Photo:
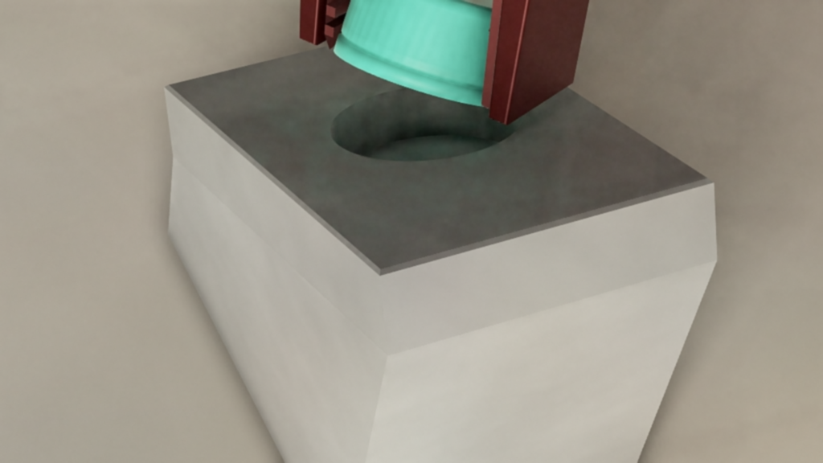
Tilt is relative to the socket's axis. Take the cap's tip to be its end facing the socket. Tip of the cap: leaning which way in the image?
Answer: Left
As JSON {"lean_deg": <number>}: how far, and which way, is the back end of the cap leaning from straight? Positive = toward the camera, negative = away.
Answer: {"lean_deg": -12.2}
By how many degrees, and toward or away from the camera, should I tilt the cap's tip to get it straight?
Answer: 12.2 degrees, away from the camera.
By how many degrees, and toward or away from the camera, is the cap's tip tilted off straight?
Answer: 12.2 degrees, toward the camera.
